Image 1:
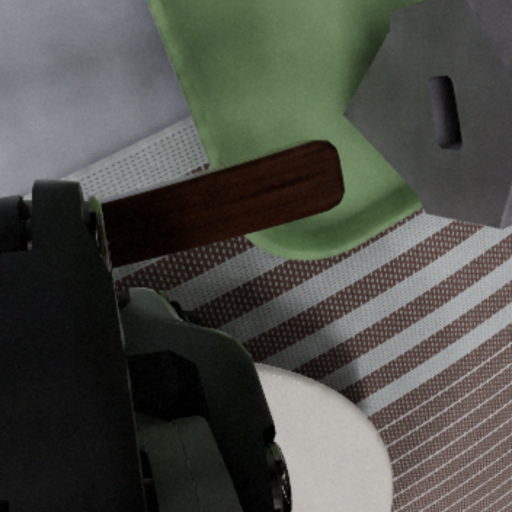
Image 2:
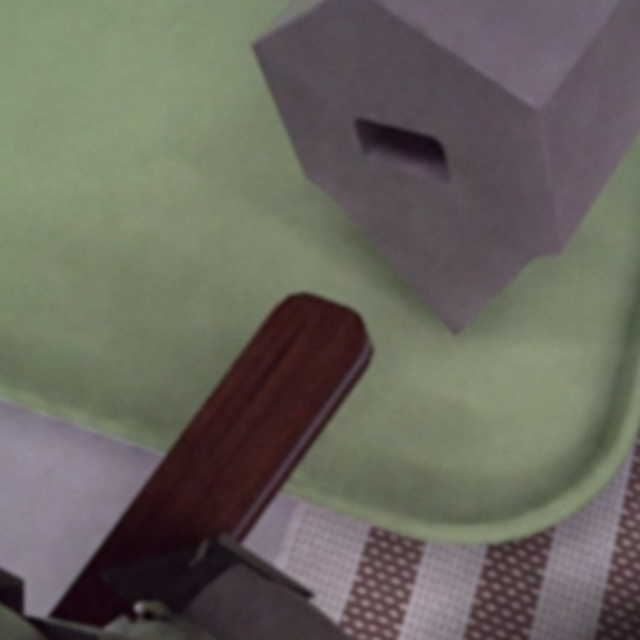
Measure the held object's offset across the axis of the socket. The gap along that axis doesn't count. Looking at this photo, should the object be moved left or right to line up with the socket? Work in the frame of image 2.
It should be moved left.

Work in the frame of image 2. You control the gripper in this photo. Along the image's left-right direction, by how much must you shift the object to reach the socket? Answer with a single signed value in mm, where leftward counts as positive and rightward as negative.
+7.6 mm
